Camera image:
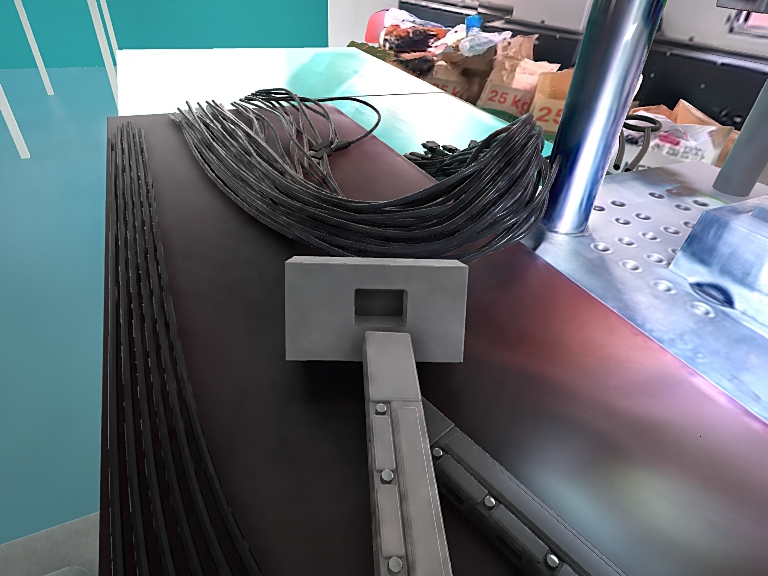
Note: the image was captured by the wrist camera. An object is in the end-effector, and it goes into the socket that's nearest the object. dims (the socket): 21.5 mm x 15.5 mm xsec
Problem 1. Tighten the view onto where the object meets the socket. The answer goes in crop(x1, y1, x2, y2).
crop(280, 230, 570, 520)
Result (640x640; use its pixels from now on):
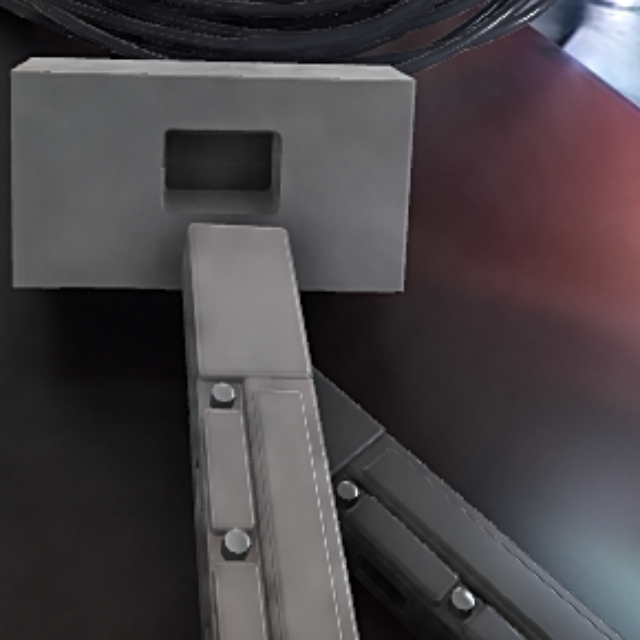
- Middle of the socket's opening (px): [221, 172]
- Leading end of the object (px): [233, 246]
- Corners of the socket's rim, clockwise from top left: [162, 128], [282, 131], [279, 214], [161, 212]
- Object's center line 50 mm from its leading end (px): [262, 500]
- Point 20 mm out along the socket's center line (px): [225, 198]
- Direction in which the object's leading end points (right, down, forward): [-0.08, -0.62, 0.78]
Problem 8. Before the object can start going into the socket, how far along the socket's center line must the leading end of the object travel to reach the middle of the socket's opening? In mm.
Hard to tell when looking along the axis: roughly 0 to 17 mm. A side view would help.
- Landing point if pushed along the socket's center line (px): [232, 241]
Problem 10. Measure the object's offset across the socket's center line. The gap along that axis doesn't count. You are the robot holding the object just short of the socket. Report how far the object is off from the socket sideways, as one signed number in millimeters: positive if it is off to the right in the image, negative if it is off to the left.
+2 mm
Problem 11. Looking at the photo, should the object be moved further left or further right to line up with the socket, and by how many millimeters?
Further left, 2 mm
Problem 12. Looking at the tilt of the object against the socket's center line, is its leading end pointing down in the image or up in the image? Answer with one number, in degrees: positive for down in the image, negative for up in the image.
-29.0
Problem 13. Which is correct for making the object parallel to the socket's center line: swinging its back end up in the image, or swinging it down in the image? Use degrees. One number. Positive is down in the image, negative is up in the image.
-29.0
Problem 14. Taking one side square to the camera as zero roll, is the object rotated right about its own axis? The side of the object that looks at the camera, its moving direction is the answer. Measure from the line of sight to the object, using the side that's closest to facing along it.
Yes
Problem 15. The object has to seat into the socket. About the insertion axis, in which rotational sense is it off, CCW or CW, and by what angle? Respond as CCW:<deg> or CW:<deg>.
CW:4.9
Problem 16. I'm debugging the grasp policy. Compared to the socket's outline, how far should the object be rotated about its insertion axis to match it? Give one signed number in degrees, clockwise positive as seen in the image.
-4.9°
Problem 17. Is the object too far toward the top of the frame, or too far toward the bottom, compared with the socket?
Too far toward the bottom
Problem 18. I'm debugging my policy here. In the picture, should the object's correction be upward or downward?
Upward
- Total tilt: 29.1°
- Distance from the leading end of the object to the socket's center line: 13 mm
